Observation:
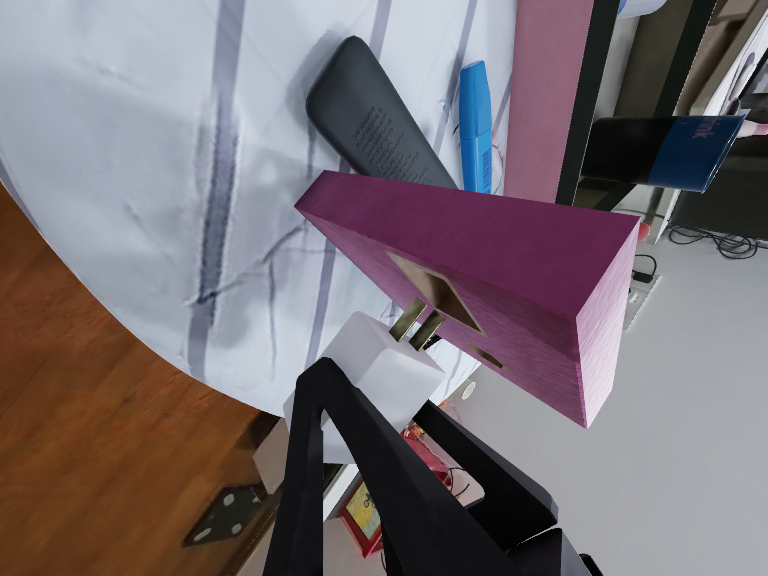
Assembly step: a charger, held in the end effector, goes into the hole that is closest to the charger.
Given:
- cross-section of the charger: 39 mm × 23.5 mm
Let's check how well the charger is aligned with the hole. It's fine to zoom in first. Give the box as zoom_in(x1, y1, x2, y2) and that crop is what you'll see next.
zoom_in(330, 180, 640, 490)
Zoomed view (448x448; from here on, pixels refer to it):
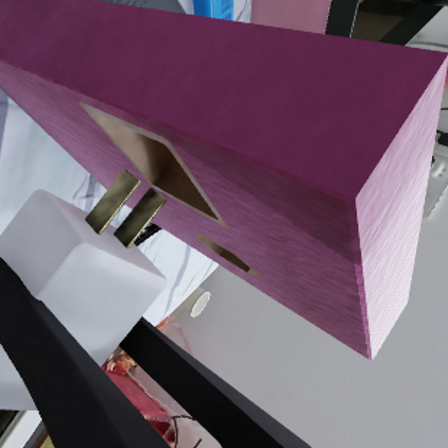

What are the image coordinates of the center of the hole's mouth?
[158, 169]

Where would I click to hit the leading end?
[146, 184]

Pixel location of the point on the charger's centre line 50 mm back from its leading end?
[30, 330]

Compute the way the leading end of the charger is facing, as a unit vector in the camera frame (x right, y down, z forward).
[0.61, -0.79, -0.09]

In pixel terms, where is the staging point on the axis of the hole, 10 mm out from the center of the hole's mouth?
[135, 200]

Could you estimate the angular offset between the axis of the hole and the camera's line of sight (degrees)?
78 degrees

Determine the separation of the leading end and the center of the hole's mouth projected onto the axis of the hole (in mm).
5 mm

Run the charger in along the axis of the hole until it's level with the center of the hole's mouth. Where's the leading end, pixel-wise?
[156, 170]

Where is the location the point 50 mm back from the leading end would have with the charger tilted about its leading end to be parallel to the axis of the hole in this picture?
[27, 349]

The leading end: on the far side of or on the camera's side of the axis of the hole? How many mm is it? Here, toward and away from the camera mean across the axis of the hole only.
Far side, 2 mm

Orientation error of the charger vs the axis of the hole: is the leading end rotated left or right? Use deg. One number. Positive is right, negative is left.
2

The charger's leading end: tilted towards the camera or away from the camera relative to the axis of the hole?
Towards

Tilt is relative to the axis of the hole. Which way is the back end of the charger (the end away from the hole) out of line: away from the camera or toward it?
Away from the camera

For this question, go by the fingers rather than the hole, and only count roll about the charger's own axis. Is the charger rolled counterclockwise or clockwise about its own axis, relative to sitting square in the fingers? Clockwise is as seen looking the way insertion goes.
Counterclockwise

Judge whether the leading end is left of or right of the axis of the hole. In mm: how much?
0 mm

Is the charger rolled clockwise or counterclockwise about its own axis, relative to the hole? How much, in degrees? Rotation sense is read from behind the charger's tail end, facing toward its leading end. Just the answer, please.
Counterclockwise, 5 degrees
